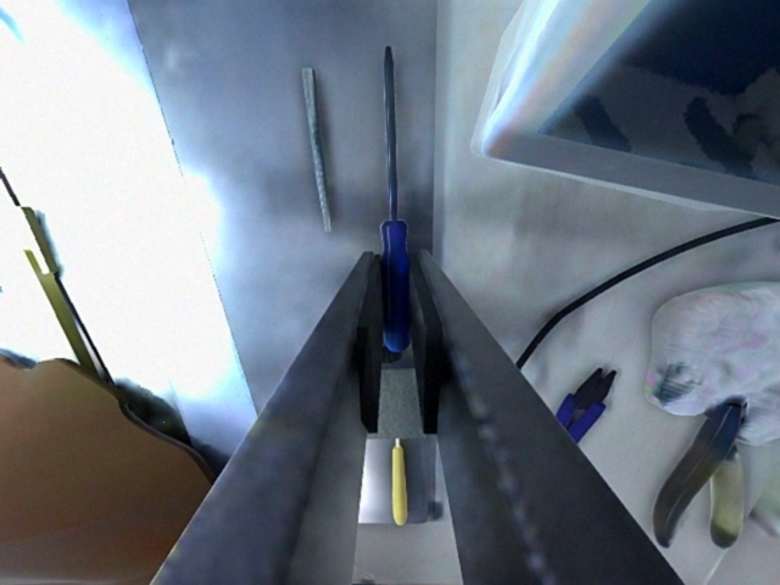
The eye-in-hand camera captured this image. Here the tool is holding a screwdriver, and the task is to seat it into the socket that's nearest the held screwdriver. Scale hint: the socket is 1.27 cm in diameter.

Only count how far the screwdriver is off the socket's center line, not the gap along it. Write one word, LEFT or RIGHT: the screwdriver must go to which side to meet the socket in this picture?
LEFT
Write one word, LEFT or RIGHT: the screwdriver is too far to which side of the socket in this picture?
RIGHT
